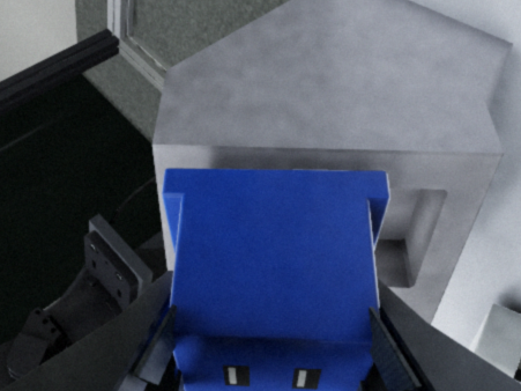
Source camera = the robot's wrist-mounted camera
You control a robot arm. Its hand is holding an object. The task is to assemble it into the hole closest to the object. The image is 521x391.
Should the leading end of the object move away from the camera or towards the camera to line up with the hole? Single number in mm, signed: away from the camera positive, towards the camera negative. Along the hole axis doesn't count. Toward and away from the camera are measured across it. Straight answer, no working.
+27.2
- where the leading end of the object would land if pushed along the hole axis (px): (272,182)
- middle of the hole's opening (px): (338,240)
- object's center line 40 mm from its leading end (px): (271,360)
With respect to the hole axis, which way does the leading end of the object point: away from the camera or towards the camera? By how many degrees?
towards, 8°
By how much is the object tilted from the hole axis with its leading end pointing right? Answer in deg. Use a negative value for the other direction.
+1
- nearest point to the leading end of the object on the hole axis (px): (341,274)
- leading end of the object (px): (272,217)
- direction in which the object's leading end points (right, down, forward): [0.07, -0.81, 0.58]
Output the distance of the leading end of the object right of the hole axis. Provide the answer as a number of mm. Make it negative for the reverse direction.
-18.6
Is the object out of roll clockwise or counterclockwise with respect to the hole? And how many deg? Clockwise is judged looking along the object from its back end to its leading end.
counterclockwise, 2°
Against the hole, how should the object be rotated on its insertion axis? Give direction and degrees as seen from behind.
Clockwise 2°
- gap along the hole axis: 13.4 mm
